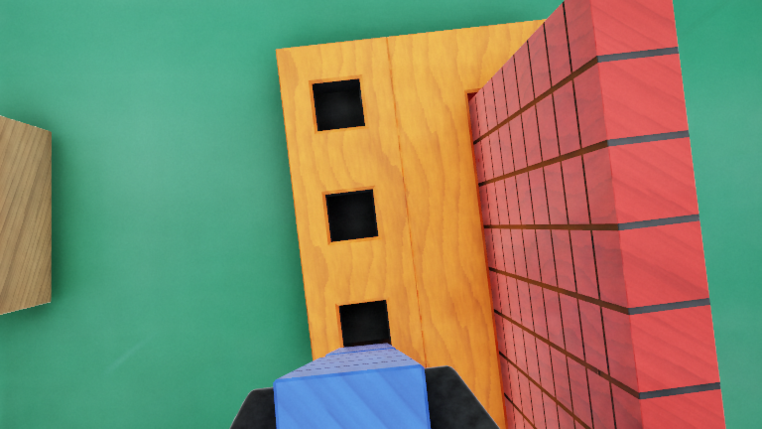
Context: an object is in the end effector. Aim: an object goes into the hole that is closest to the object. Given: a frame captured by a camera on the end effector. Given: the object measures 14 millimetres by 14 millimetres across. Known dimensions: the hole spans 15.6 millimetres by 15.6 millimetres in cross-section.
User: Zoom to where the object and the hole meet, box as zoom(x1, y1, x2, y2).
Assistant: zoom(280, 229, 480, 429)
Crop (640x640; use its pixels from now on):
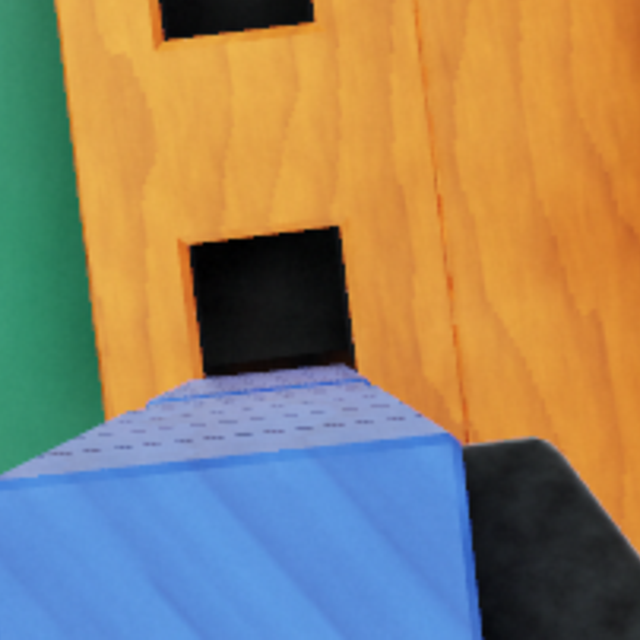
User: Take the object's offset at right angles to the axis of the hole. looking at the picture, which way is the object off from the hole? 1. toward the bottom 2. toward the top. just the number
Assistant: 1
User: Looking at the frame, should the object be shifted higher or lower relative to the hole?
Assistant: Higher
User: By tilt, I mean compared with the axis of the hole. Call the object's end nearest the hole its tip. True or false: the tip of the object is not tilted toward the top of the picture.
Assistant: True
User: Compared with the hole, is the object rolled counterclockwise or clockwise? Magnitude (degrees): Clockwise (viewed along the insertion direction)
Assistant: clockwise, 1 deg
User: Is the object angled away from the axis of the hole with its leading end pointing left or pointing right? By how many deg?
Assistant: right, 1 deg
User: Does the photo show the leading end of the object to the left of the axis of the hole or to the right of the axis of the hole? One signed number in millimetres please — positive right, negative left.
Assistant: 0
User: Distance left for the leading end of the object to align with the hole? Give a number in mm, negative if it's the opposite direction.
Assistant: 0
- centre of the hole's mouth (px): (273, 312)
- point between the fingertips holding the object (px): (234, 508)
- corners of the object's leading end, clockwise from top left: (187, 380), (347, 363), (363, 528), (202, 545)
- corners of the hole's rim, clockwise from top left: (182, 241), (344, 221), (364, 383), (202, 404)
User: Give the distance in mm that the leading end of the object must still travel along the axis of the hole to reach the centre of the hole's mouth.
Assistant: Unclear from nearly end-on: about 30 to 55 mm. A look from the side would settle it.
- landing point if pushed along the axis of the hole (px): (268, 390)
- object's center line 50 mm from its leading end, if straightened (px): (289, 603)
